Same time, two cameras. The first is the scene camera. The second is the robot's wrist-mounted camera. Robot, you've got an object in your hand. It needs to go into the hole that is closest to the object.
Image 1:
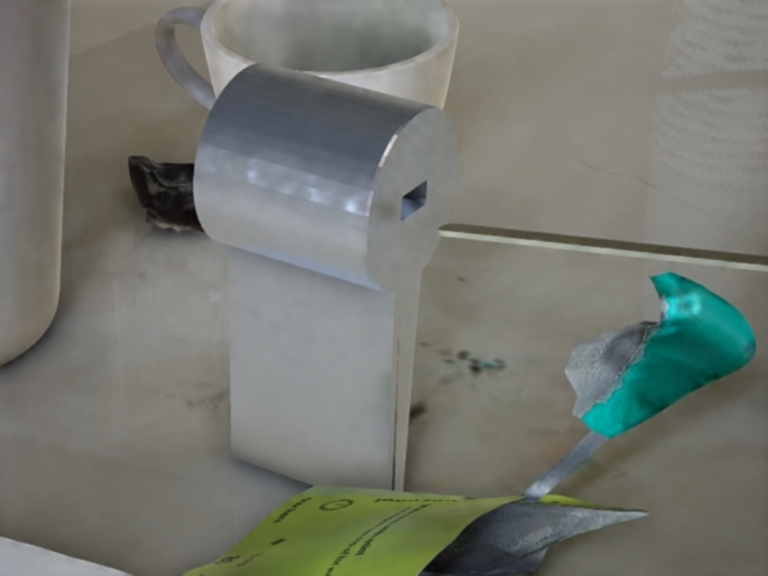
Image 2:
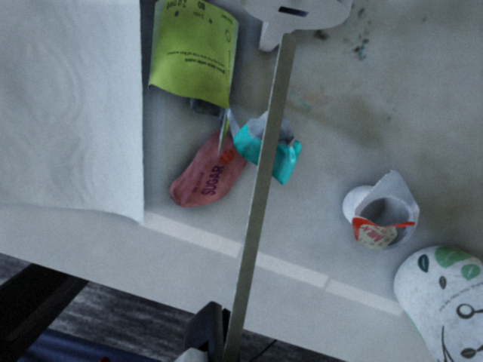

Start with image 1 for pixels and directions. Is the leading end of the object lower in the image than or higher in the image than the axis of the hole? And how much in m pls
Lower, 0.004 m
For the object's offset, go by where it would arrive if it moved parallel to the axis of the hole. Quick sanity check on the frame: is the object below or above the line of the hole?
Below
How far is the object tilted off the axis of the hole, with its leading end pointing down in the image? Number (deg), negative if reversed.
8
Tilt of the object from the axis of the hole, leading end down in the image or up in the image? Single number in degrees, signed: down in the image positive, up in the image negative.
8
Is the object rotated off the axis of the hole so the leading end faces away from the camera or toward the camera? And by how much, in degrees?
Away, 6 deg
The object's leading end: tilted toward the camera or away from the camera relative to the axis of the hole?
Away
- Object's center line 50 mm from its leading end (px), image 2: x=265, y=168
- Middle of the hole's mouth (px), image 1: x=414, y=200
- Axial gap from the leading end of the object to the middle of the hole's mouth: 0.006 m
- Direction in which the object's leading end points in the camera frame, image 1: [-0.85, -0.11, 0.51]
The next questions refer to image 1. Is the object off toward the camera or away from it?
away
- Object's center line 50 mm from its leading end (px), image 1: x=683, y=255
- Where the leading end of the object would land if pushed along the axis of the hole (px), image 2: x=293, y=17
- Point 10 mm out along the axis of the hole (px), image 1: x=460, y=213
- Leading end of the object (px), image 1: x=441, y=228
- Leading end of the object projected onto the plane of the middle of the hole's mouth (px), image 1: x=415, y=221
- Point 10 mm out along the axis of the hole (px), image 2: x=287, y=43
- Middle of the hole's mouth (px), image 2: x=293, y=11
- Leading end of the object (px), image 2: x=289, y=34
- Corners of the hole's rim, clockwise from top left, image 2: x=280, y=6, x=309, y=12, x=304, y=17, x=277, y=11
